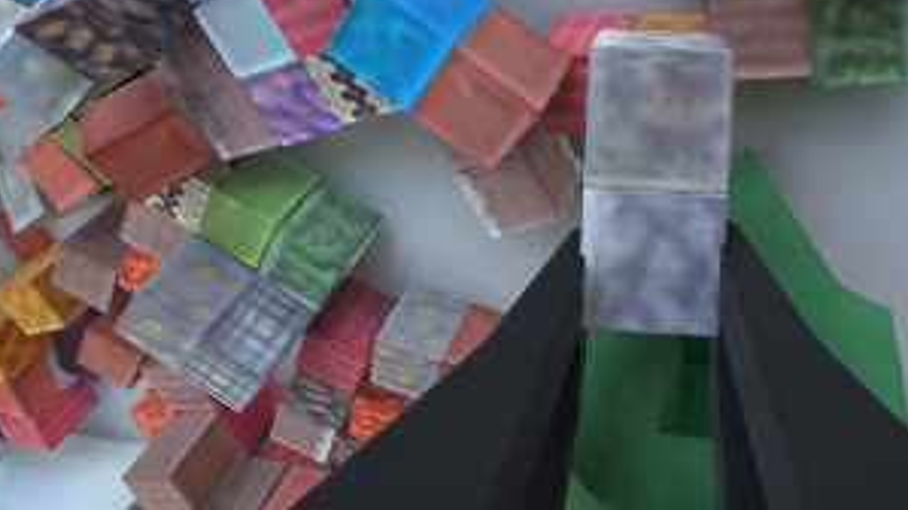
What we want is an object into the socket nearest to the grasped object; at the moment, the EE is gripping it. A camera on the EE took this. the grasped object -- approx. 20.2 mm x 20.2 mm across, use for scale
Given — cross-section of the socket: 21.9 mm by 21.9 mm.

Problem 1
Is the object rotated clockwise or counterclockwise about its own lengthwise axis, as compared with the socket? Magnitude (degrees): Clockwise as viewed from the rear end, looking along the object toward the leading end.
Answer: Counterclockwise, 10°
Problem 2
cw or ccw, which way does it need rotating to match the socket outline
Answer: cw
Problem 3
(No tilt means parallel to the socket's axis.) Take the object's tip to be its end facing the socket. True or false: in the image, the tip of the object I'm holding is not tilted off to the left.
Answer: False
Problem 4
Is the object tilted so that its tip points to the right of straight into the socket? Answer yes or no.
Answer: no
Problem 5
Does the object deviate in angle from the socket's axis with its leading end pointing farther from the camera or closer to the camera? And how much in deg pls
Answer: Closer, 20°
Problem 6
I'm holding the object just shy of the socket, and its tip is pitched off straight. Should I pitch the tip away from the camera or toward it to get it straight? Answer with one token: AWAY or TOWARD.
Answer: AWAY
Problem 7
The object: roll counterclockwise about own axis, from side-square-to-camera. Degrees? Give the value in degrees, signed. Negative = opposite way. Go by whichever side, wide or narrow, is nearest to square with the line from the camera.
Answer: +1
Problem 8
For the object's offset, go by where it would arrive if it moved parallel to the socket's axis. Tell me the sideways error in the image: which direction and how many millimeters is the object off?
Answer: Left, 12 mm
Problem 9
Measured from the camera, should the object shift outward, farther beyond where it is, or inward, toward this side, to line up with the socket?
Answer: Outward
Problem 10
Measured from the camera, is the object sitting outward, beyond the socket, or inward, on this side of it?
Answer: Inward
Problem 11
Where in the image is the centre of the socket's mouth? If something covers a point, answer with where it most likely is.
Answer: (733, 374)
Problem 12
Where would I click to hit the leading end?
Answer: (649, 299)
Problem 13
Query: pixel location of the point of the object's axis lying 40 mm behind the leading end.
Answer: (661, 39)
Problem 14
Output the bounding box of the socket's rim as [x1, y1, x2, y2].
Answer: [657, 314, 803, 448]
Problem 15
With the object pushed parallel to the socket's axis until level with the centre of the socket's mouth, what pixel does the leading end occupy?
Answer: (662, 388)
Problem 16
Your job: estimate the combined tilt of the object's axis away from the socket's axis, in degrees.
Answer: 22°
